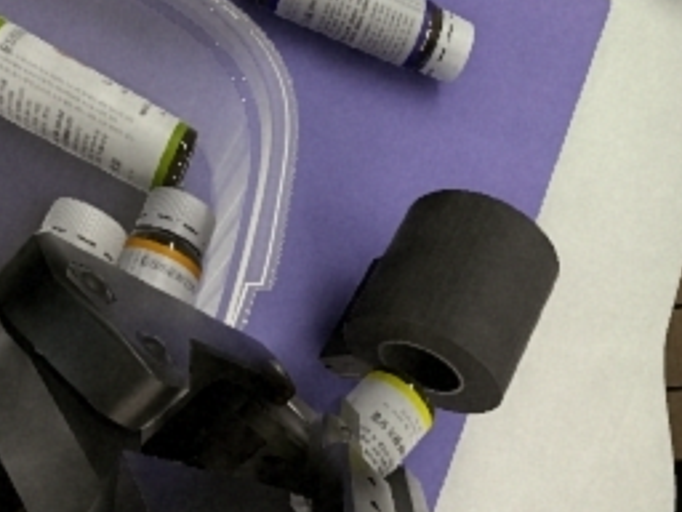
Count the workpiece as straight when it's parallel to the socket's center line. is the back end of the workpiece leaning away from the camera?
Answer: no
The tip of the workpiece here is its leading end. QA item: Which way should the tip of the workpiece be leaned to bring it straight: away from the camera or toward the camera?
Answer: The tip should be leaned 8.5° toward the camera.
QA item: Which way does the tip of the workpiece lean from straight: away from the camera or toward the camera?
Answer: The tip leans 8.5° away from the camera.
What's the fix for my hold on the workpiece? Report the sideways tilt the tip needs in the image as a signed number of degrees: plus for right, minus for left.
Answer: -13.2°
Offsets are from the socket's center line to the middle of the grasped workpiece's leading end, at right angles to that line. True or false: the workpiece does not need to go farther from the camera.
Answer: True
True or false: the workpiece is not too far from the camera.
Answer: False
